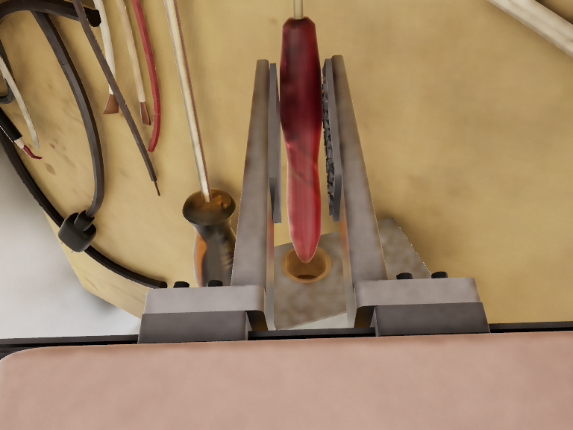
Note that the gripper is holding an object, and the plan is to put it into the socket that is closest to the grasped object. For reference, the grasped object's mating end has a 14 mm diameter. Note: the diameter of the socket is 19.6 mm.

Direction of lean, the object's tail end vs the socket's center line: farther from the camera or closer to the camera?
farther

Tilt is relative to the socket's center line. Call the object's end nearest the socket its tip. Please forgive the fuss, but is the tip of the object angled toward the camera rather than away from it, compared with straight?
Yes

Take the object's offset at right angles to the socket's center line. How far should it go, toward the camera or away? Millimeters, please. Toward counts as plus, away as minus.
-2.2 mm

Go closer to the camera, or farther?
Farther.

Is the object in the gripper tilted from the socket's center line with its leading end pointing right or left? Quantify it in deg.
right, 1°

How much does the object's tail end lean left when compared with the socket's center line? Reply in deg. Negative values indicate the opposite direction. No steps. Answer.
1

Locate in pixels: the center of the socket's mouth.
[306, 262]

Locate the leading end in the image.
[305, 260]

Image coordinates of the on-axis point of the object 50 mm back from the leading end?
[302, 170]

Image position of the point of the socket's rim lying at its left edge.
[285, 263]

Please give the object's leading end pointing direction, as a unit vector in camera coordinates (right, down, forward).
[0.05, 0.76, 0.65]

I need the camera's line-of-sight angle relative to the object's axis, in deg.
44°

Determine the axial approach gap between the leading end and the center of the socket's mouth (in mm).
4.7 mm

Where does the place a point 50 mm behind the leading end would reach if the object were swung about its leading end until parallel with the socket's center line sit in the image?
[305, 175]
